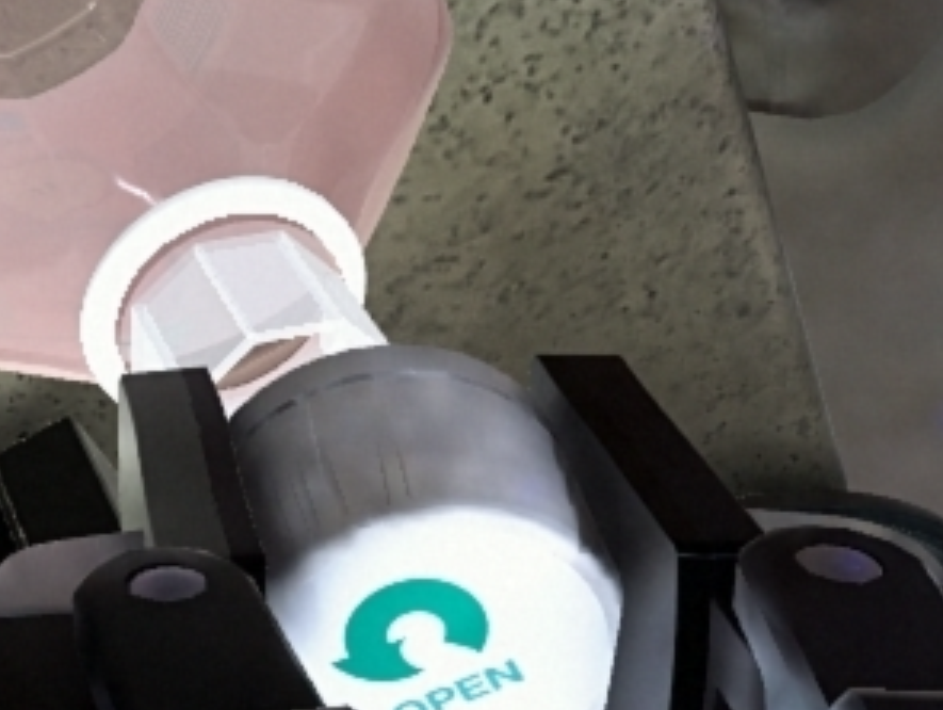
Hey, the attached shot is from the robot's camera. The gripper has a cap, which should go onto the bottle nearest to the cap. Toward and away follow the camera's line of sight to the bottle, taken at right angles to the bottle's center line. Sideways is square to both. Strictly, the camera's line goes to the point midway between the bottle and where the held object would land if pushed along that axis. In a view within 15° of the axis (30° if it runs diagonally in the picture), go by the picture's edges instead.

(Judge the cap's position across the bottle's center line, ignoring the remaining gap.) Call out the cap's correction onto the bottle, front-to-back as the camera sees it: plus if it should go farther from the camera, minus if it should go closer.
+15.2 mm
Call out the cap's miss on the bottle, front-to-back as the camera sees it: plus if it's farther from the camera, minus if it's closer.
-15.2 mm
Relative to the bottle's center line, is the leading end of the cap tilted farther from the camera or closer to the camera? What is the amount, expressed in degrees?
Farther, 9°
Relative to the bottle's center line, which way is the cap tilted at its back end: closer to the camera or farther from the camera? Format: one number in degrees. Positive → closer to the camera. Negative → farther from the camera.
+9
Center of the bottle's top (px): (291, 420)
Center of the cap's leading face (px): (378, 498)
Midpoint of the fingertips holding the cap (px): (363, 469)
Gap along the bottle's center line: 29.7 mm
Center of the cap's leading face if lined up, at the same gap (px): (414, 614)
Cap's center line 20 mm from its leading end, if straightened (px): (485, 660)
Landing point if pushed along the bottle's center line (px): (254, 309)
